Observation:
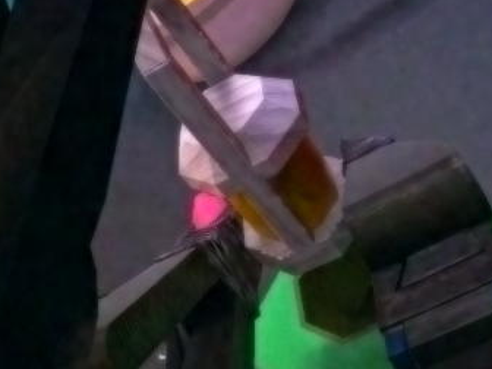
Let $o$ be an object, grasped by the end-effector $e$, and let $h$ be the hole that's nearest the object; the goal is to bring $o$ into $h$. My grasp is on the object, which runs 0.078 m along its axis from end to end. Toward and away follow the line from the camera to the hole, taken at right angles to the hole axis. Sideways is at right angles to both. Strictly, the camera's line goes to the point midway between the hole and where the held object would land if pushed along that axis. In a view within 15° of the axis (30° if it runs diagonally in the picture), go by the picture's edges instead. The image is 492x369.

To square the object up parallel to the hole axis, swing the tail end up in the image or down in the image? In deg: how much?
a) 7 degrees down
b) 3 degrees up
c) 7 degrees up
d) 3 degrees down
a
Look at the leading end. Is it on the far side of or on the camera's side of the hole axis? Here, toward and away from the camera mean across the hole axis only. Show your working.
Leading end at [311, 221], hole at [354, 274]
Gap along the axis ≈ 29.9 mm
Pushed straight in, it lands at [368, 272]
Its miss has a component of 9.6 px towards the camera
Scale that way ≈ 2.7 px/mm
Offset = 9.6 / 2.7 = 3.6 mm
Answer: camera's side
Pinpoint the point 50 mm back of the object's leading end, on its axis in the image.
[201, 82]
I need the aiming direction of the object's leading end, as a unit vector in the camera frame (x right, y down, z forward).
[0.53, 0.67, 0.52]
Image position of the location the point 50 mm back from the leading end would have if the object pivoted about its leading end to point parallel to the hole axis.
[180, 105]
